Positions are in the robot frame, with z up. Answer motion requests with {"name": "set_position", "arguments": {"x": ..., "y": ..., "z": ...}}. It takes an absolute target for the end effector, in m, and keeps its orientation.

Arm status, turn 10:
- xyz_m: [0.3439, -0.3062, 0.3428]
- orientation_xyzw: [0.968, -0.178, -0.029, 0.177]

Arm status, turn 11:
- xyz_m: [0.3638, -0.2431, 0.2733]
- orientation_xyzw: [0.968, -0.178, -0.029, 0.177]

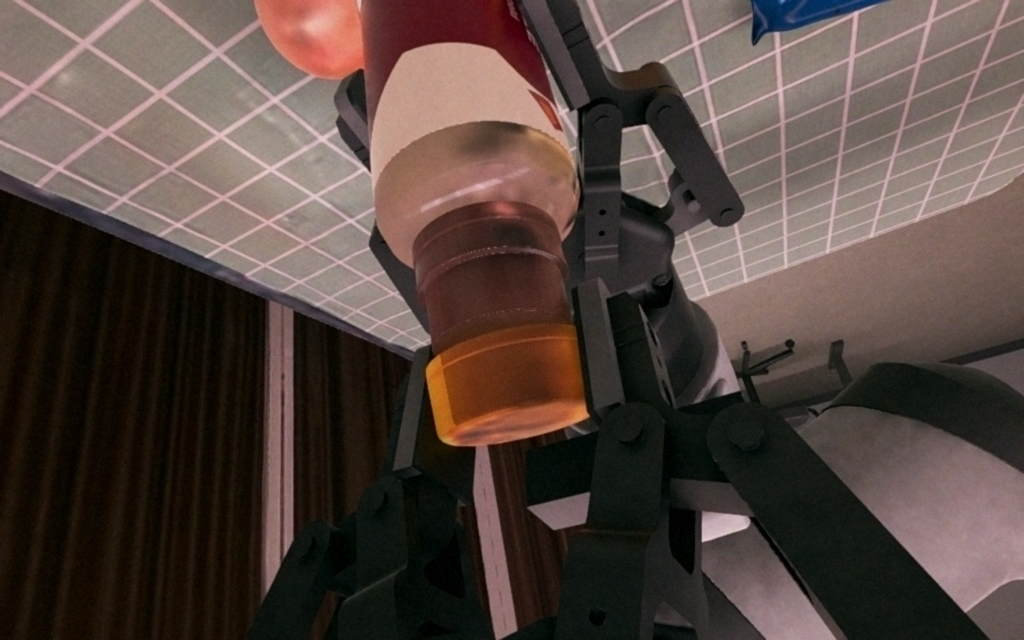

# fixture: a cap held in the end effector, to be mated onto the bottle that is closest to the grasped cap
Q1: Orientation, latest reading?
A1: [0.968, -0.178, -0.029, 0.177]
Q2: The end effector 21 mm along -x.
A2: {"name": "set_position", "arguments": {"x": 0.3428, "y": -0.2431, "z": 0.2733}}
